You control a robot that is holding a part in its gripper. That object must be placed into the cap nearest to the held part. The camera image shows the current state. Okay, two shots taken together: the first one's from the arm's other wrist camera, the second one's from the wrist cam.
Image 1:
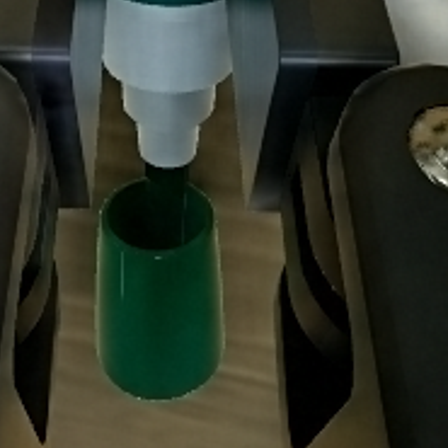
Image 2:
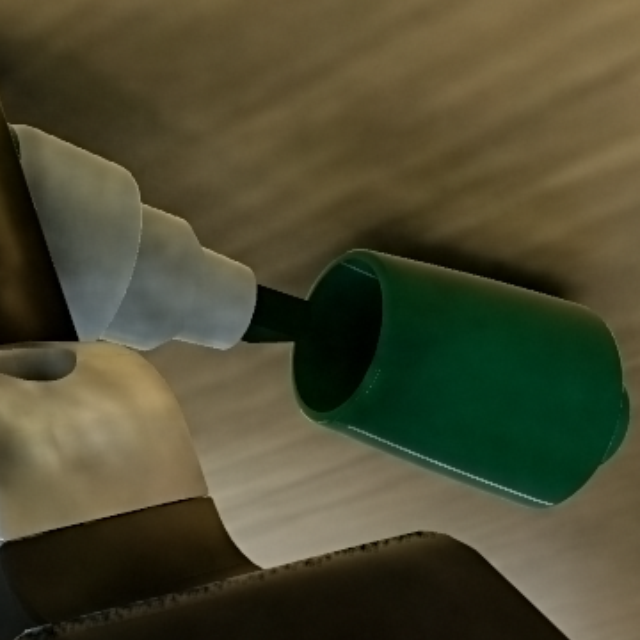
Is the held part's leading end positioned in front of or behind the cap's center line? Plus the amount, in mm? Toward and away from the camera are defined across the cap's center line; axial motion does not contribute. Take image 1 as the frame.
in front, 1.8 mm
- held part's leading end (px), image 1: [174, 189]
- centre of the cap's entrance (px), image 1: [157, 212]
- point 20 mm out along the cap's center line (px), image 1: [154, 83]
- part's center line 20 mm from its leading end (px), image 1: [177, 53]
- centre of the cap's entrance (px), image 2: [336, 334]
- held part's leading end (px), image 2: [300, 325]
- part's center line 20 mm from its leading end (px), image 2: [91, 256]
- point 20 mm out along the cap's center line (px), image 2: [133, 268]
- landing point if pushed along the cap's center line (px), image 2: [353, 342]
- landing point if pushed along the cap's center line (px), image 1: [175, 221]

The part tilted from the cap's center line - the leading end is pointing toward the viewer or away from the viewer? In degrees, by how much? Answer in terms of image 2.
away, 2°
